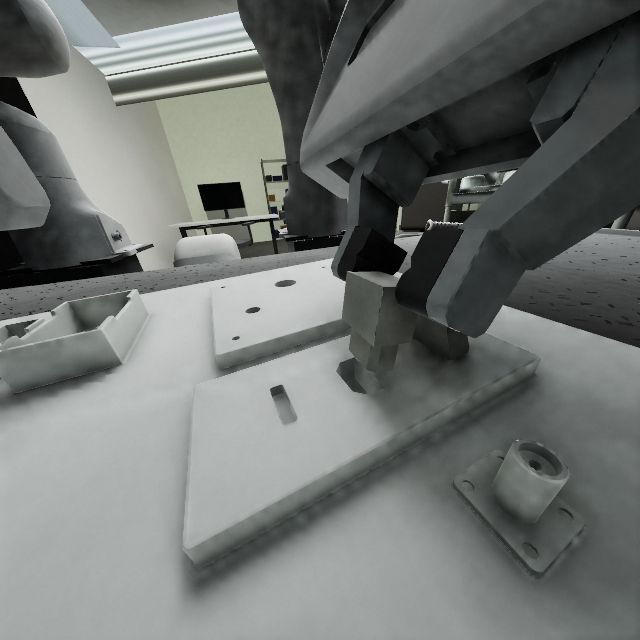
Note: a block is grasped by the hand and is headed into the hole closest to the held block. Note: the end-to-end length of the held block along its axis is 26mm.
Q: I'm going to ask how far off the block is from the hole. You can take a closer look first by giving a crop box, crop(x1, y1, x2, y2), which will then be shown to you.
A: crop(290, 250, 470, 430)
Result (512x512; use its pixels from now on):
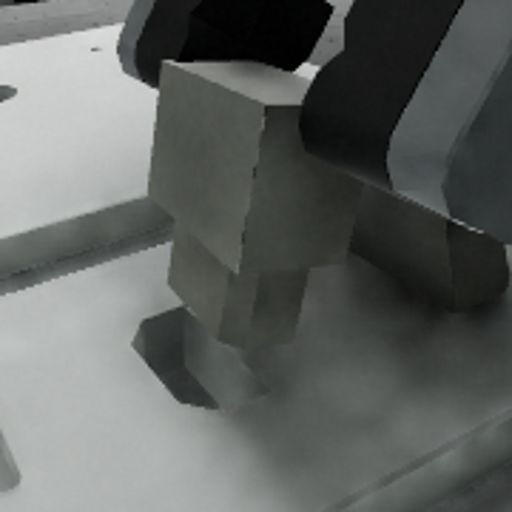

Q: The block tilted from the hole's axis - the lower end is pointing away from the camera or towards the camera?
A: Towards

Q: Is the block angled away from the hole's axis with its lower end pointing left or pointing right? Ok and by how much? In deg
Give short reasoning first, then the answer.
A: Lower end at (221, 306)
20 mm back along its center line: (250, 139)
If it were straight, that would be at (225, 146)
The difference has a component of 26.1 px right
At about 10.03 px/mm, that's 26.1 / 10.03 = 2.6 mm
Its top leans asin(2.6 / 20) = 7° that way, so its lower end points left
Answer: Left, 7°

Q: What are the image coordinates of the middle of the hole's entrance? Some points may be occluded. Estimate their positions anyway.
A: (189, 356)

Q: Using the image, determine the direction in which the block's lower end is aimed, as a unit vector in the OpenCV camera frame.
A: [-0.07, 0.93, 0.36]

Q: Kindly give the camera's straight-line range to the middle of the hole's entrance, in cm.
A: 8.3 cm

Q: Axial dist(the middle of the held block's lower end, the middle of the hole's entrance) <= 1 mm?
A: No

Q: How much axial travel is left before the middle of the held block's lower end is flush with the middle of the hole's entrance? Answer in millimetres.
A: 8.7 mm

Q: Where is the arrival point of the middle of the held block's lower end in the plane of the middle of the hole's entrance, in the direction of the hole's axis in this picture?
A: (220, 364)
